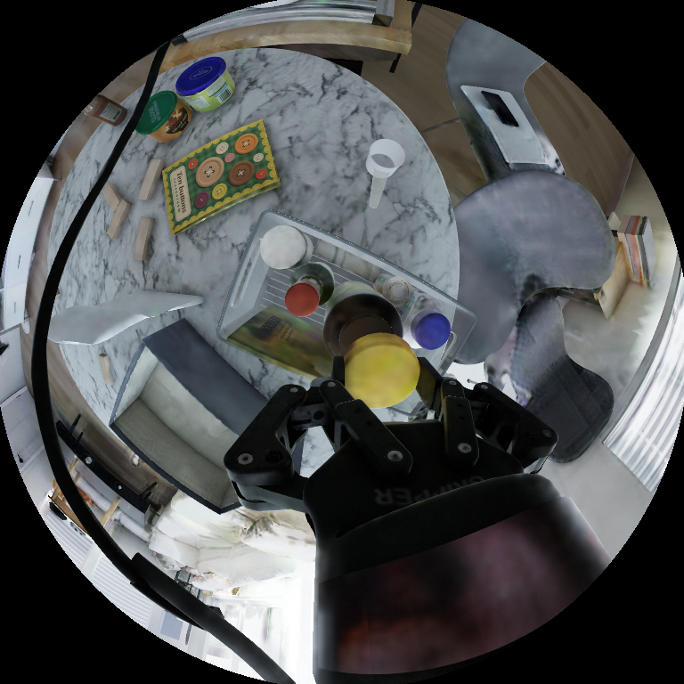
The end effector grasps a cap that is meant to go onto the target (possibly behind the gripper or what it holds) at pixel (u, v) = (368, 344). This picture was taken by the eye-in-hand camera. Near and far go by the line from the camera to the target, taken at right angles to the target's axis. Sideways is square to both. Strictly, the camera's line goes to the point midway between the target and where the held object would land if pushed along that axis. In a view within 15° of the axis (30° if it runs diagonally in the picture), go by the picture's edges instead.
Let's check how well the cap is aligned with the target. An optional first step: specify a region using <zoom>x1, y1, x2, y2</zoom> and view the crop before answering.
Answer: <zoom>290, 290, 430, 430</zoom>
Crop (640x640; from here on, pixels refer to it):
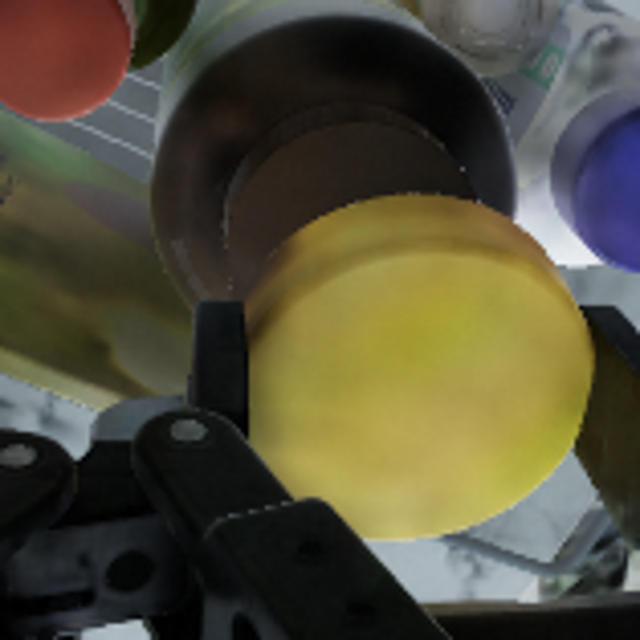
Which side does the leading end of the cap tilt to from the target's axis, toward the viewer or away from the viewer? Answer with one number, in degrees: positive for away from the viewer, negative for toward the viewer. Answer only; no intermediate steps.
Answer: -7
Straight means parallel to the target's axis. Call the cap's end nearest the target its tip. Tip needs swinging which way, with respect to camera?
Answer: Away from the camera.
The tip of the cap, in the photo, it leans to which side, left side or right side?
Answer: right
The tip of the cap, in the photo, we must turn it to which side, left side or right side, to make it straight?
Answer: left
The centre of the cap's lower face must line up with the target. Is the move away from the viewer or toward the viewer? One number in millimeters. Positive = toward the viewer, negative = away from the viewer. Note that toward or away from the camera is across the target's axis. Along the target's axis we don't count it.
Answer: 3.5
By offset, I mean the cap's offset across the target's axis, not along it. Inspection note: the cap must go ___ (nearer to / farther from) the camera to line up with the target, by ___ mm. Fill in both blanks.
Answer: Nearer to, 3.5 mm
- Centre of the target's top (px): (356, 249)
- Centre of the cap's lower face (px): (401, 352)
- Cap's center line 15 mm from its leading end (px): (417, 410)
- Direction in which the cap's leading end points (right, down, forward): [-0.03, -0.47, 0.88]
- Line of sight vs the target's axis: 22 deg
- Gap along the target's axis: 38.0 mm
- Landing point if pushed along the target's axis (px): (366, 264)
